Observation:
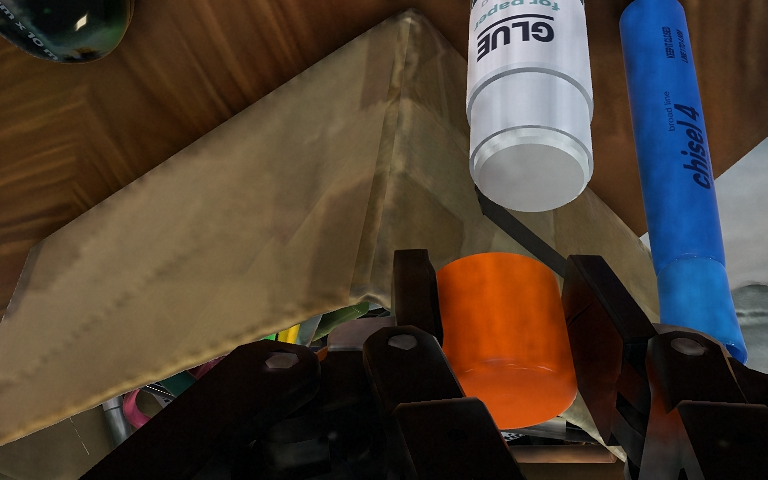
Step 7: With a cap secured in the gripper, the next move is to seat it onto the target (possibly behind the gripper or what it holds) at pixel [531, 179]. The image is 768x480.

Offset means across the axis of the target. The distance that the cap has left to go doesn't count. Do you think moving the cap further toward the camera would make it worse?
No

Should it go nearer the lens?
Yes

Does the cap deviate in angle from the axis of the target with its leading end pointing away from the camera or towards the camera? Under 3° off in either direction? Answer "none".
none

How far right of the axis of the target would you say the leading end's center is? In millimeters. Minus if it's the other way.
-8

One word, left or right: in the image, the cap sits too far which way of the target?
left

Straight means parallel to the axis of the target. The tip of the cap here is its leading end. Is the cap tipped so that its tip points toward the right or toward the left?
Its tip points toward the left.

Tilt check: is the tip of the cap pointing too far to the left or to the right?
left
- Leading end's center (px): (491, 291)
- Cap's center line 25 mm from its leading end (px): (502, 399)
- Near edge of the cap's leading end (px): (490, 250)
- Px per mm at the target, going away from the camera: 3.3
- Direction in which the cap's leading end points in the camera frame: [0.00, -0.78, 0.63]
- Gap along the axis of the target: 15 mm
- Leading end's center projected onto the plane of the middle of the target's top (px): (492, 235)
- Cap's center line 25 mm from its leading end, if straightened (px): (488, 400)
